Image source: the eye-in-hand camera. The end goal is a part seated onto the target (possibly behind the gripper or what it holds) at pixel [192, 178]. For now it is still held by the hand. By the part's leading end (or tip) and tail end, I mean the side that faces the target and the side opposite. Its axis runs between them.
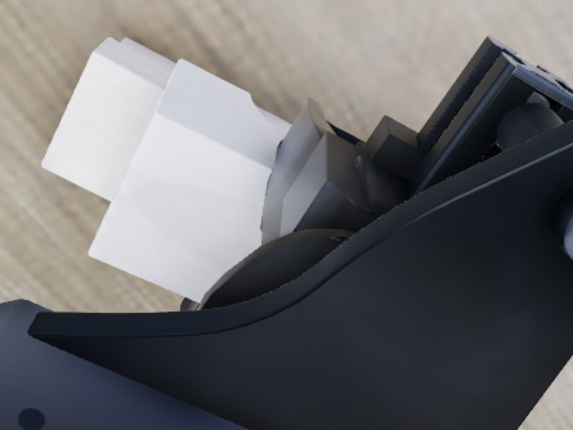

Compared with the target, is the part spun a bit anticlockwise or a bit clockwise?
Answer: anticlockwise
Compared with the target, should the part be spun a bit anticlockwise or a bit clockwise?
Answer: clockwise
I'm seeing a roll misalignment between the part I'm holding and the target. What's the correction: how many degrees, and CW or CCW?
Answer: 2° CW
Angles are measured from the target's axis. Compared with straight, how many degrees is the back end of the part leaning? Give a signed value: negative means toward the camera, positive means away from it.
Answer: +3°
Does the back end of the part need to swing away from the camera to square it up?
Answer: No
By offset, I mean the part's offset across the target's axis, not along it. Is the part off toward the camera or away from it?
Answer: toward
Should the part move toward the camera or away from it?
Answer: away
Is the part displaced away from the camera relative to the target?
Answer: No
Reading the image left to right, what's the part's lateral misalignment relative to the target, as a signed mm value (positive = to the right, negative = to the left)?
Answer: +20.0 mm
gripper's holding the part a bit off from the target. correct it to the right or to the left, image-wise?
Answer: to the left
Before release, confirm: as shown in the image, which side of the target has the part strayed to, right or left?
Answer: Right
